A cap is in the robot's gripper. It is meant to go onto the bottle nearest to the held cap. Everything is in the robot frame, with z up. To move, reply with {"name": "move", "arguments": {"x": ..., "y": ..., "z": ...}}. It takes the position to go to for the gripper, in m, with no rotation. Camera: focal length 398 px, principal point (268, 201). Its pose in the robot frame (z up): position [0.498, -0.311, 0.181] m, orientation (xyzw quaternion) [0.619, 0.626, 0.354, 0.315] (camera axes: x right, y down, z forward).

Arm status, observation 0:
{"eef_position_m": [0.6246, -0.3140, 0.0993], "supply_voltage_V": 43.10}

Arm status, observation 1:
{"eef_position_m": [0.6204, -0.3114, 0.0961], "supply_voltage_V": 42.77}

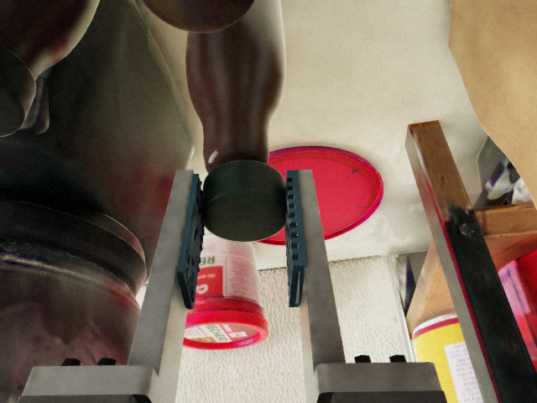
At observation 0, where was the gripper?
[0.6246, -0.3140, 0.0993]
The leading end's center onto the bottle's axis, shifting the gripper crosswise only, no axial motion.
{"name": "move", "arguments": {"x": 0.6238, "y": -0.3147, "z": 0.0961}}
